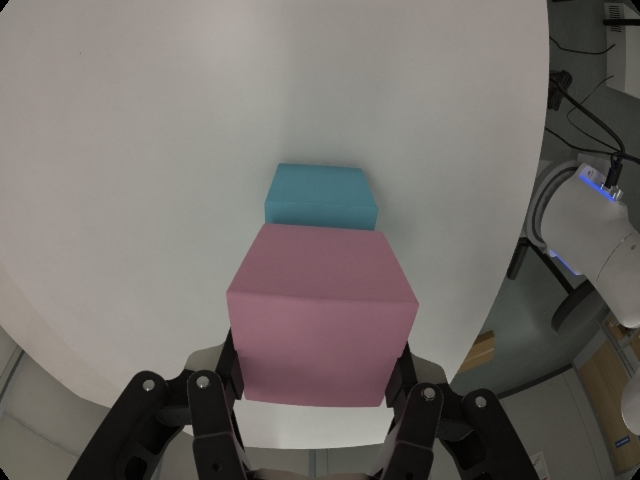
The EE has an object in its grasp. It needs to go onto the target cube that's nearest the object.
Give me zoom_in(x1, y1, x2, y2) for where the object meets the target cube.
zoom_in(130, 160, 450, 480)
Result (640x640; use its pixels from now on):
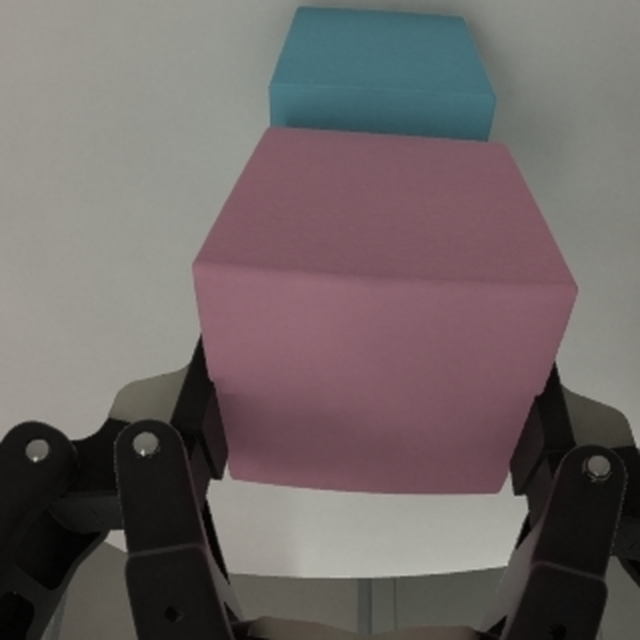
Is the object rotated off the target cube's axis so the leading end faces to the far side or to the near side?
Far side
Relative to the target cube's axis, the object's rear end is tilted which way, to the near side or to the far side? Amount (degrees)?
12° to the near side
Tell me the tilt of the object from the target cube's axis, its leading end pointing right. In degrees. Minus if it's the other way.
1
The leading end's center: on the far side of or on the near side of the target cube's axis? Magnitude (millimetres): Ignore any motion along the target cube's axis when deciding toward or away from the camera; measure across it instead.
6 mm to the far side
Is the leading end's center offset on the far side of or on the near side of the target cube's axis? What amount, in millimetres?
6 mm to the far side
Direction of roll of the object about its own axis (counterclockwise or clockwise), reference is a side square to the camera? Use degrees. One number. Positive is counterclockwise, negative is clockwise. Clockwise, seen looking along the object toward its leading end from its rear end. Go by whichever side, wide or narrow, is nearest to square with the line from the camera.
-3
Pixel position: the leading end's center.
(378, 237)
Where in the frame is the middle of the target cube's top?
(376, 182)
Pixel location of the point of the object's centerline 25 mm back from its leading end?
(377, 293)
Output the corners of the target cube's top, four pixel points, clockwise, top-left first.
(266, 83), (499, 97), (462, 259), (276, 251)
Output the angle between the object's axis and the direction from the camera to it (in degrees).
32
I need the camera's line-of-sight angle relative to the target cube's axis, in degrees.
38
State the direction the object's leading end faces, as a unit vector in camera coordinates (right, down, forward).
[0.01, -0.41, 0.91]
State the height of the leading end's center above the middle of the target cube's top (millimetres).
16
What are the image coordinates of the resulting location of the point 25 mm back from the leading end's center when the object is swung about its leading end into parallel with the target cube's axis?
(379, 309)
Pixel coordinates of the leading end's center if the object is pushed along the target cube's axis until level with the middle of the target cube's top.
(378, 200)
